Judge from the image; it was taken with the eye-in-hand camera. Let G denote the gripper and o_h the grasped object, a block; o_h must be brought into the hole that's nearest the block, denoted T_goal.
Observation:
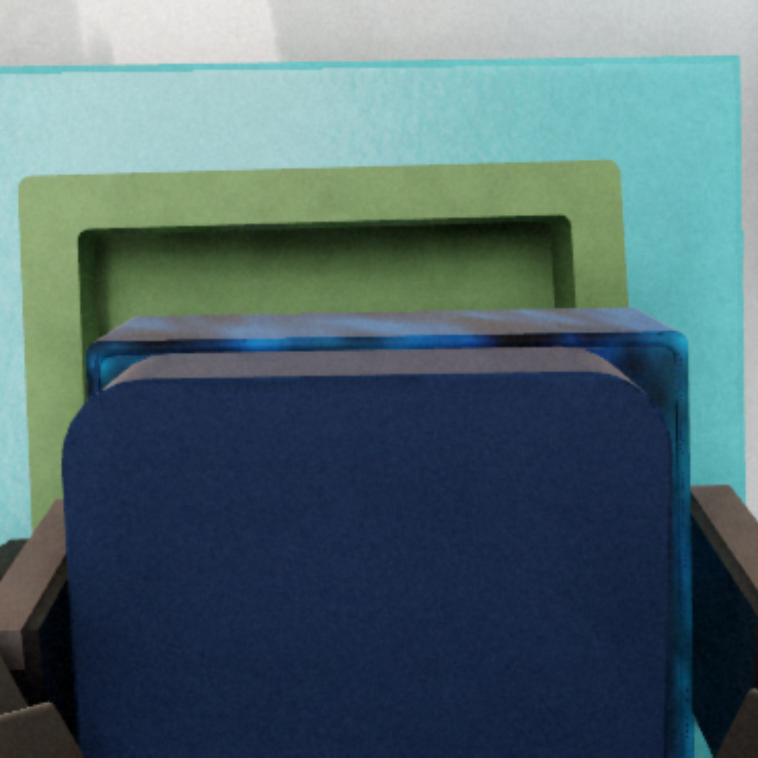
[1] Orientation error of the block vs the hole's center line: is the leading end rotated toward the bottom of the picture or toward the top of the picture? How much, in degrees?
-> Up, 6°
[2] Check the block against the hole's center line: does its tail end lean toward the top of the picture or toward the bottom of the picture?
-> Down
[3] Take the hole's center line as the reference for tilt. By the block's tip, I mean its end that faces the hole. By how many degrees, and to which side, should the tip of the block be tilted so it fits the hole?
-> 4° to the left
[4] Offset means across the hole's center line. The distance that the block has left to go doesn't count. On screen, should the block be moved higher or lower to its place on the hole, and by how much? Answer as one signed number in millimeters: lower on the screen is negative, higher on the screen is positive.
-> +10.2 mm
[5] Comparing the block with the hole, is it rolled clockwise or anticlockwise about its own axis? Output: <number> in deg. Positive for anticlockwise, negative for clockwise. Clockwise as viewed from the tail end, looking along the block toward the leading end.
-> -1
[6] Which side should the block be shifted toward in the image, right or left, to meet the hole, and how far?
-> Left, 6.4 mm
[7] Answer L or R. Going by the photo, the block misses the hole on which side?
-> R
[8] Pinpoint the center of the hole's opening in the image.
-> (344, 466)
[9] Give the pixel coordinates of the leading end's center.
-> (397, 558)
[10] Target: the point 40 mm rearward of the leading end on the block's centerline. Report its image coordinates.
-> (404, 684)
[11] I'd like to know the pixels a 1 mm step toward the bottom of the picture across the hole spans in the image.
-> 7.1
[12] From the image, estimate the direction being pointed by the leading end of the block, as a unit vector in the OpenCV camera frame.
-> [0.00, -0.16, 0.99]
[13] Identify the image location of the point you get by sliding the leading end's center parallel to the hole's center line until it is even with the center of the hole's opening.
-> (389, 537)
